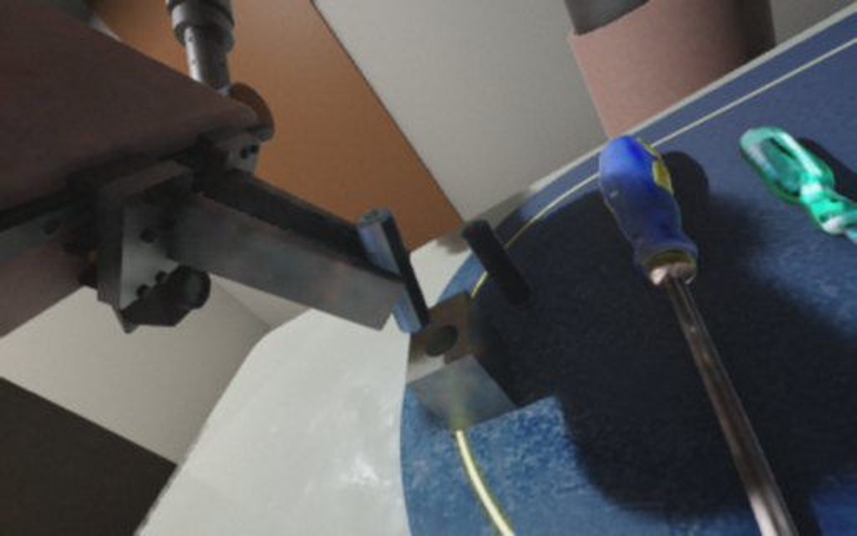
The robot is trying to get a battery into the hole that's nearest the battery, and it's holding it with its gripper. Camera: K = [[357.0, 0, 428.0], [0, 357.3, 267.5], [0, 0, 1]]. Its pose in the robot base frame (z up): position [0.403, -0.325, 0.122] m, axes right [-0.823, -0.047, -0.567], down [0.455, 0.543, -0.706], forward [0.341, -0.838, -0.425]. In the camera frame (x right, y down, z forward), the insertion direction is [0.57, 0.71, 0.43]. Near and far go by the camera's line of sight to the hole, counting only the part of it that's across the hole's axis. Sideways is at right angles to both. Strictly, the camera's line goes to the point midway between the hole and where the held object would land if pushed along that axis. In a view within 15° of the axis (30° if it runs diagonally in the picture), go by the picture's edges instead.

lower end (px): (415,323)
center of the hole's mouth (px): (441,340)
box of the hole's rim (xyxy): [425, 324, 458, 357]
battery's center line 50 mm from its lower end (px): (370,213)
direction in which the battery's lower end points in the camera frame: [0.29, 0.83, 0.47]
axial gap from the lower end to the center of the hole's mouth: 8.2 mm
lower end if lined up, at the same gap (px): (429,327)
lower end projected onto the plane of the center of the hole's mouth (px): (426,335)

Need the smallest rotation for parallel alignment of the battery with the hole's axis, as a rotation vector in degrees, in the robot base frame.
[-2, 17, 0]

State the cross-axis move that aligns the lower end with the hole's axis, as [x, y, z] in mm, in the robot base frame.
[-7.5, 7.0, 0.0]

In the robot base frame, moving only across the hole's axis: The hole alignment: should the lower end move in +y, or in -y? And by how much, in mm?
+y, 7.0 mm

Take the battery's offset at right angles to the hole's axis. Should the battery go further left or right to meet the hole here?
right

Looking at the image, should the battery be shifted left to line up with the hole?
No

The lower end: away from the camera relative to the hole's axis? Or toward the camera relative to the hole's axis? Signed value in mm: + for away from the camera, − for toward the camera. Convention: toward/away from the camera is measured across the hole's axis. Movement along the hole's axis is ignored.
9.8

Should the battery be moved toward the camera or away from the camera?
toward the camera

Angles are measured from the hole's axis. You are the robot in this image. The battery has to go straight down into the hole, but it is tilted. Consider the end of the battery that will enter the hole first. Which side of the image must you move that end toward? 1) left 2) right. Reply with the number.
2

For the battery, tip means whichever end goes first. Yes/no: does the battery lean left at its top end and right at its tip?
no
